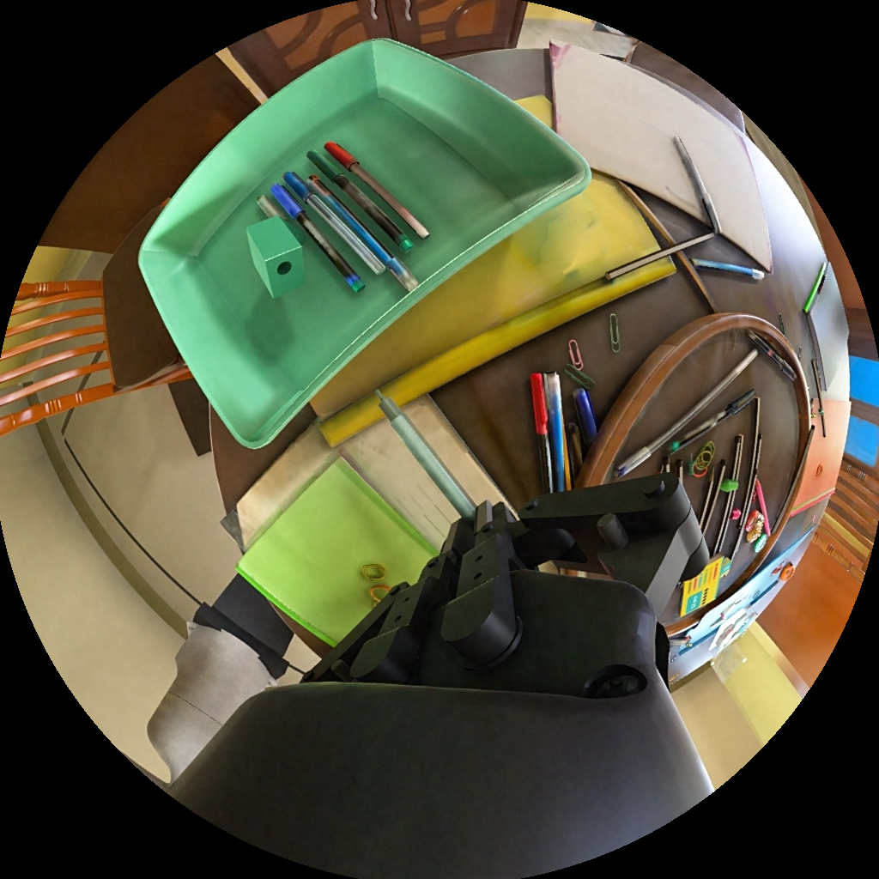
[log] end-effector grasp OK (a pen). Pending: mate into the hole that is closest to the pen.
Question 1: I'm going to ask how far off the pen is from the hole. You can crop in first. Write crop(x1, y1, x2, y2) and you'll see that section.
crop(140, 220, 390, 470)
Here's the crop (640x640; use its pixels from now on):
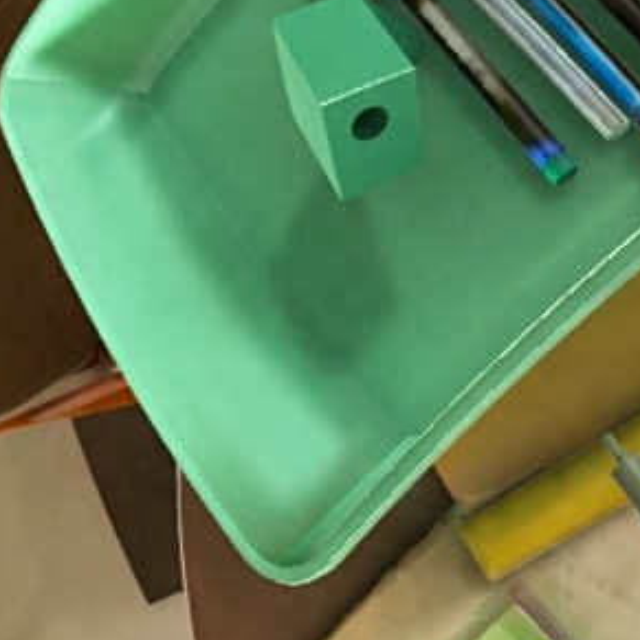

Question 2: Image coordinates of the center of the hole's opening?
(370, 123)

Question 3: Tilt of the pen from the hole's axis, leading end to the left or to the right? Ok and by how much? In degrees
Left, 1°

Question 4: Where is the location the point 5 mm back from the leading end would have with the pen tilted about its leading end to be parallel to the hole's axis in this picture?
(618, 454)

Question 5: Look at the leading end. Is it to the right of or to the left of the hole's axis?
Right

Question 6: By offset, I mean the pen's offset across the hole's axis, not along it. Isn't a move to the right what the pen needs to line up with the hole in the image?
No

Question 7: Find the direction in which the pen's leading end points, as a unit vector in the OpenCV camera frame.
[-0.61, -0.79, 0.02]

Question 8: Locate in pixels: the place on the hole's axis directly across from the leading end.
(581, 434)

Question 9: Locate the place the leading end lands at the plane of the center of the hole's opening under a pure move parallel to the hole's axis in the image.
(394, 133)

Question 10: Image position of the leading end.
(604, 434)

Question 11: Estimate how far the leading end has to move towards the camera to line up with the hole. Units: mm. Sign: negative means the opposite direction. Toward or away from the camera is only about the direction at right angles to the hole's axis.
+7.9

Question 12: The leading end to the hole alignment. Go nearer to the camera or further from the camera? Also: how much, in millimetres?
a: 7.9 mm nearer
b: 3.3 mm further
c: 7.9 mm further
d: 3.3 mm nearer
a
